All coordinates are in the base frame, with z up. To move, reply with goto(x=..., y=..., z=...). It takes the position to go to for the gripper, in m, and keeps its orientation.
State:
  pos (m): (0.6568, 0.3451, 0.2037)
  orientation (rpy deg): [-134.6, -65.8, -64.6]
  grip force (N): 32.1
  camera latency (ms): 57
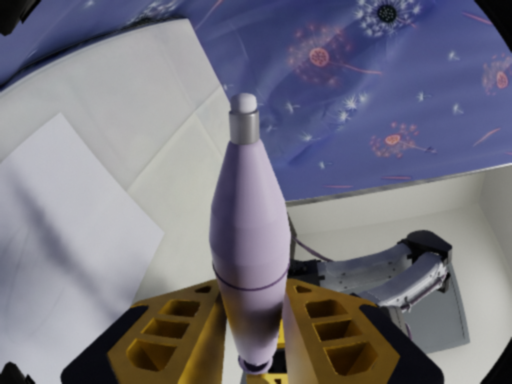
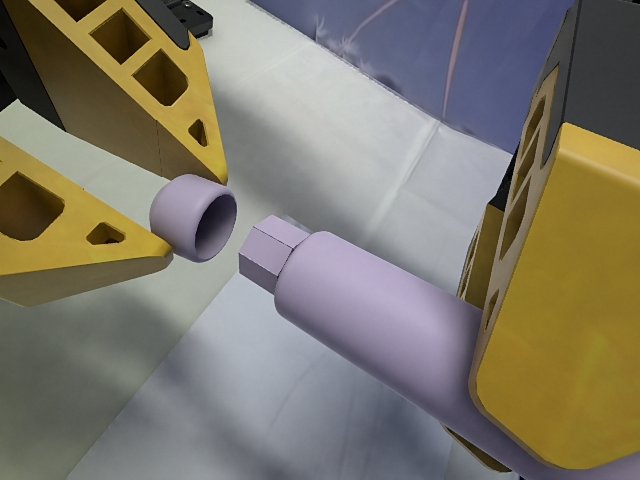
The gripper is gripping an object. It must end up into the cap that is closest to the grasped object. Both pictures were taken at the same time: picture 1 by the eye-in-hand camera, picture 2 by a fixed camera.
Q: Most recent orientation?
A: [-134.6, -65.8, -64.6]
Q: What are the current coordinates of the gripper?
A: (0.6568, 0.3451, 0.2037)
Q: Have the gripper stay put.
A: goto(x=0.6568, y=0.3451, z=0.2037)
